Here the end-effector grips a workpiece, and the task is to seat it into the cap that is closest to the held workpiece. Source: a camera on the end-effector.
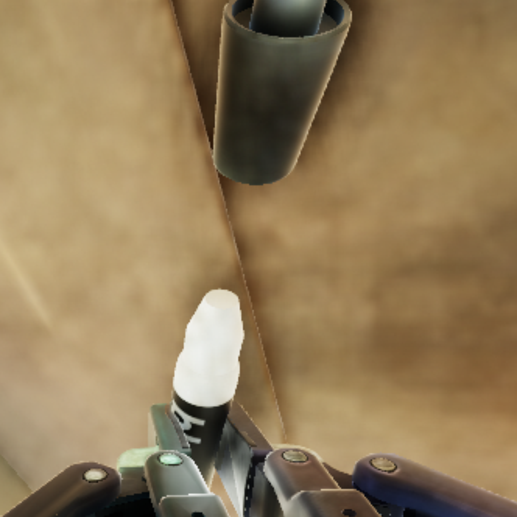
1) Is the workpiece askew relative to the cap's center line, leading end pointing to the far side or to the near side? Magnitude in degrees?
far side, 10°
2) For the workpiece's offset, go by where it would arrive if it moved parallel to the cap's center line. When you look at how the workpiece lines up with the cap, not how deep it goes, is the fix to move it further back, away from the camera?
Yes
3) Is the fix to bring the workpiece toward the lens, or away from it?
Away from the lens, 2.9 mm.
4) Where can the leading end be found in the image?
[221, 299]
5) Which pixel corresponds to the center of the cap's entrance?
[253, 159]
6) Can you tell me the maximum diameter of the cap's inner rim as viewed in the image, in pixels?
79 px
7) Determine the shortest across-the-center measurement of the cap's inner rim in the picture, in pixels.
46 px
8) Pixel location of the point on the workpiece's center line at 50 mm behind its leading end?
[194, 434]
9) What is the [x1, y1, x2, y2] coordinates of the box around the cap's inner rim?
[214, 137, 293, 183]
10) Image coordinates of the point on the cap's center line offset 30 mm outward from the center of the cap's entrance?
[225, 280]
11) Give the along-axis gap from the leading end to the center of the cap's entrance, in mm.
33.2 mm
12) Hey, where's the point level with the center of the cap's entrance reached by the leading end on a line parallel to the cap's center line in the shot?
[251, 168]
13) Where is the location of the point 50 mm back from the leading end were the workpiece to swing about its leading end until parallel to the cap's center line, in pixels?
[195, 413]
